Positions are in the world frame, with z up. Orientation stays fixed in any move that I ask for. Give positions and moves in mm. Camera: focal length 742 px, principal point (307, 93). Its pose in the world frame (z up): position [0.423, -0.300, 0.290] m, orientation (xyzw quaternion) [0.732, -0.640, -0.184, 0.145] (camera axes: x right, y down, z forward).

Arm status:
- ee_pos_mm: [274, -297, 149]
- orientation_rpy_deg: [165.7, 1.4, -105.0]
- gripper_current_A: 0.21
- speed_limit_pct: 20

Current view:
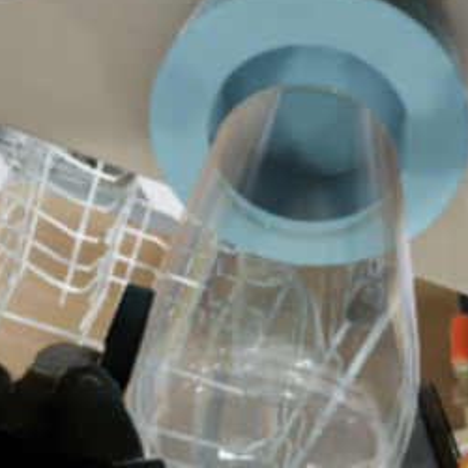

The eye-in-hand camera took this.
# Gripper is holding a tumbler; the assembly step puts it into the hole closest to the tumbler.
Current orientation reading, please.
[165.7, 1.4, -105.0]

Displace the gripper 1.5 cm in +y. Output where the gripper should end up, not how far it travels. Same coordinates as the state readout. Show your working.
Now at [274, -297, 149]
Move by [0, 15, 0]
x: 274 + 0 = 274
y: -297 + 15 = -282
z: 149 + 0 = 149
So: [274, -282, 149]

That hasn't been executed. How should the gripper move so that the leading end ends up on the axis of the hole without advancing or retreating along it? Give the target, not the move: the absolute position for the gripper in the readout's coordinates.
[282, -297, 149]
